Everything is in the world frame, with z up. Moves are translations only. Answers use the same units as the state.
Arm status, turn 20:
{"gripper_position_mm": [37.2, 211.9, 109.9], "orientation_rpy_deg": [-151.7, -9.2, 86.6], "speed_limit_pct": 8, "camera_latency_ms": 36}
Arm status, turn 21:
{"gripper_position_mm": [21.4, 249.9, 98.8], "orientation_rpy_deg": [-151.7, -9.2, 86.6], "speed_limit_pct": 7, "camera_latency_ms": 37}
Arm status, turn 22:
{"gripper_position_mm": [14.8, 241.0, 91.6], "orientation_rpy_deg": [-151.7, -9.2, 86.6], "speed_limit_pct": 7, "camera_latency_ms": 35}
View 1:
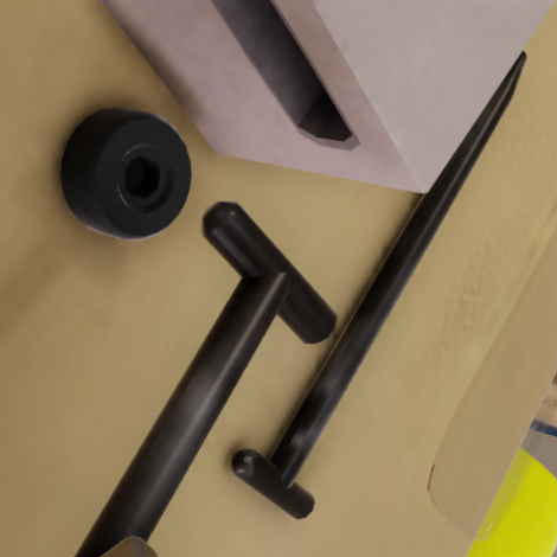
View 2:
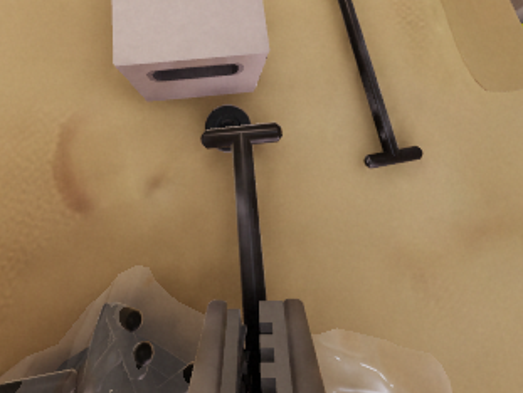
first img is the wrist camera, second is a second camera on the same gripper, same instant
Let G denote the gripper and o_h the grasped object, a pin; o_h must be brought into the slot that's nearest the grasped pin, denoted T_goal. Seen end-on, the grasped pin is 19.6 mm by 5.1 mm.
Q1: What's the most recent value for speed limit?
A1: 7%

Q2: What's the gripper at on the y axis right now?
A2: 241.0

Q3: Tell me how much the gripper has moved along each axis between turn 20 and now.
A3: [-22.4, 29.1, -18.3]
